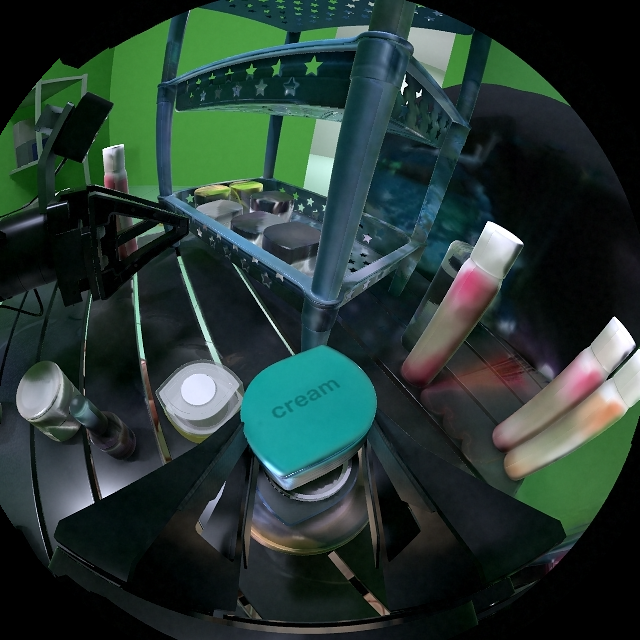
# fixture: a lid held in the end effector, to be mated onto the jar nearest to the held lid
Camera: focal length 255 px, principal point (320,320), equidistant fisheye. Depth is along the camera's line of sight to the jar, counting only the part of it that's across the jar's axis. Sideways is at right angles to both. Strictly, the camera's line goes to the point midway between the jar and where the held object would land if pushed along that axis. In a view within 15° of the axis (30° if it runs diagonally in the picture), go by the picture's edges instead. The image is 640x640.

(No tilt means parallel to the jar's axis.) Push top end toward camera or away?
toward
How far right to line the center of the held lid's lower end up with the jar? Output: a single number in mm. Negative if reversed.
6.1
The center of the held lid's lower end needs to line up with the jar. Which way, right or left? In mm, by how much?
6.1 mm right
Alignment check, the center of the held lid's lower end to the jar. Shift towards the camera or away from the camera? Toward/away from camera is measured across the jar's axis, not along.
Towards
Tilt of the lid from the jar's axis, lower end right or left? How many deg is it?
13° right
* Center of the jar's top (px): (309,456)
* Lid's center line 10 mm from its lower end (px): (308,405)
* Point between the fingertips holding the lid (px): (308,421)
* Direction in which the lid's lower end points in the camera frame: [0.00, 0.81, 0.59]
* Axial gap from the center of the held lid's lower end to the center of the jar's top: 6.7 mm
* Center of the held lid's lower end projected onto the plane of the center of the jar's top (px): (306,425)
